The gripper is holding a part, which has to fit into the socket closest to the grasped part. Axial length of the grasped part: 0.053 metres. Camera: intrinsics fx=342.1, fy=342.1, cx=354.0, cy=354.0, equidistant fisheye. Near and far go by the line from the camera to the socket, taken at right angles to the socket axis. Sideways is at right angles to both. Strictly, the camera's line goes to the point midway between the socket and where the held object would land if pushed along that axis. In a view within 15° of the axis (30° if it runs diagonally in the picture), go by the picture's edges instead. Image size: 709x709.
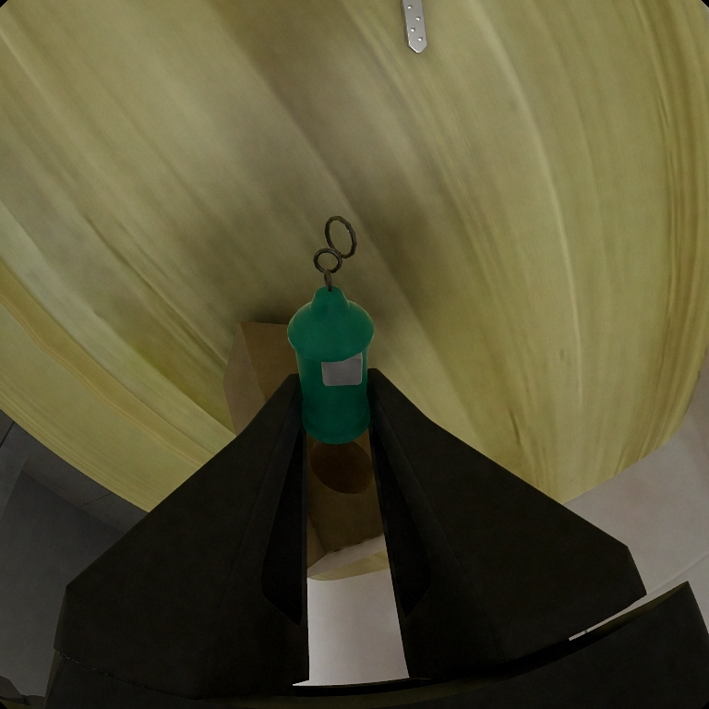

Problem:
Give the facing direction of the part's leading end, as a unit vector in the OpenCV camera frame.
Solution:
[0.00, 0.72, 0.70]

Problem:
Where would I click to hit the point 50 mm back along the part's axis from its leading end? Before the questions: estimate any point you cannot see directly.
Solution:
(326, 242)

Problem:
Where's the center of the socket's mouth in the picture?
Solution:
(343, 464)

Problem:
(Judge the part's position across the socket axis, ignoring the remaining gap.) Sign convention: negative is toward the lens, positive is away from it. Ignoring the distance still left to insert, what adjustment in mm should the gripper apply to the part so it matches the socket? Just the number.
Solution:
5.7

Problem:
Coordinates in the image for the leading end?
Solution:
(336, 415)

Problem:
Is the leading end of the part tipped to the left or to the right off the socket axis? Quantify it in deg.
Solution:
Right, 19°

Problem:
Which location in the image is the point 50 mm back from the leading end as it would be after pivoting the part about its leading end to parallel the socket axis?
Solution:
(435, 253)

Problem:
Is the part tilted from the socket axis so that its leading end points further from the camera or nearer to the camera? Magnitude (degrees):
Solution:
Further, 18°

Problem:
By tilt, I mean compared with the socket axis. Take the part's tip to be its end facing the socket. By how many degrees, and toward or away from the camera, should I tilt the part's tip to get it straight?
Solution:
18 degrees, toward the camera.

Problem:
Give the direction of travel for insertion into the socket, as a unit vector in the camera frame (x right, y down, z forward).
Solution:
[-0.42, 0.73, 0.54]
